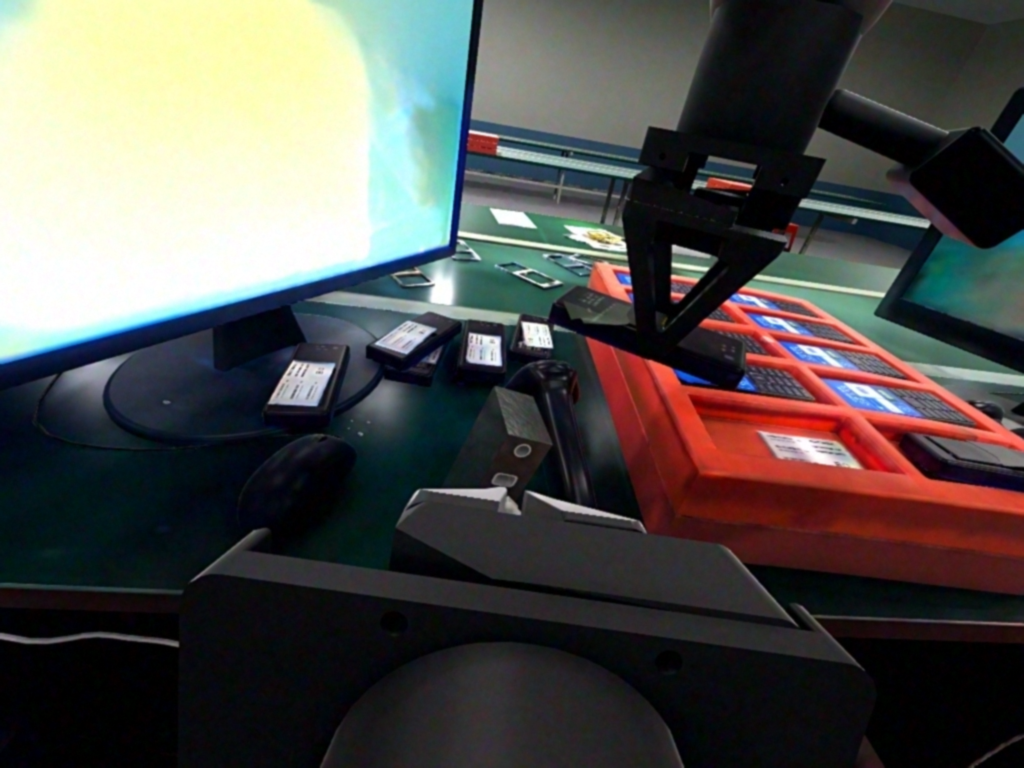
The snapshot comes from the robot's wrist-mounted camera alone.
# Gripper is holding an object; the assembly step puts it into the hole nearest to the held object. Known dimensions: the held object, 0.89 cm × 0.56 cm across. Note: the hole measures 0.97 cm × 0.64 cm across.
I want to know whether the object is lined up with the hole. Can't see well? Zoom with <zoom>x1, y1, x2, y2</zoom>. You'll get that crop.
<zoom>440, 440, 550, 550</zoom>
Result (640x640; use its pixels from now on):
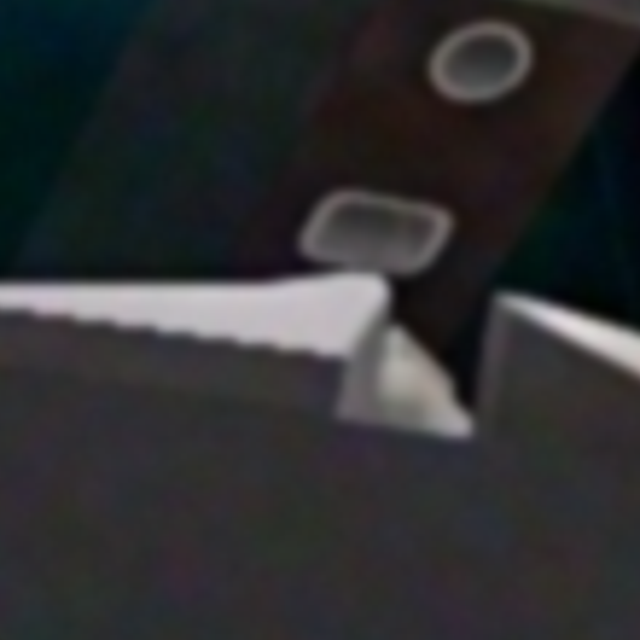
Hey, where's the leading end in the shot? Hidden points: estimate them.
x=417, y=357
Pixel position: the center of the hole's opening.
x=375, y=233
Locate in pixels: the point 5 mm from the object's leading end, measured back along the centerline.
x=415, y=398
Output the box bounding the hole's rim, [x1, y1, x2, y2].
[313, 200, 437, 266]
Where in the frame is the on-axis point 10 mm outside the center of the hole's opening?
x=399, y=328
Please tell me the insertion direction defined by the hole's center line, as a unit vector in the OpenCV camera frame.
[-0.20, -0.55, 0.81]
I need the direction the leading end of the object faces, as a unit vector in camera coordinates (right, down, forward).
[0.03, -0.32, 0.95]
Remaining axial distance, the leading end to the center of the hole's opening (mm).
18.2 mm
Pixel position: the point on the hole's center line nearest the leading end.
x=420, y=412
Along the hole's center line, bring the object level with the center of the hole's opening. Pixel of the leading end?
x=372, y=179
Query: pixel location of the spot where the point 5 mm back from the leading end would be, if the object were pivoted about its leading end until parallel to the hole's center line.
x=431, y=412
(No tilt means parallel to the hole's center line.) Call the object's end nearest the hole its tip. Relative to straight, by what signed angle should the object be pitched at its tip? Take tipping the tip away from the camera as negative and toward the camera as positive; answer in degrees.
+18°
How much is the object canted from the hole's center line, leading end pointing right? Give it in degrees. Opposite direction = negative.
10
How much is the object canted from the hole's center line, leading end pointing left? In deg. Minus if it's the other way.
-10
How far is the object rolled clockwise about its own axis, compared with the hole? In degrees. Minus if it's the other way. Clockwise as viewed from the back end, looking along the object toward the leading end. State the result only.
25
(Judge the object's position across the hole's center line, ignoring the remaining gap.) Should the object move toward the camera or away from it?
away
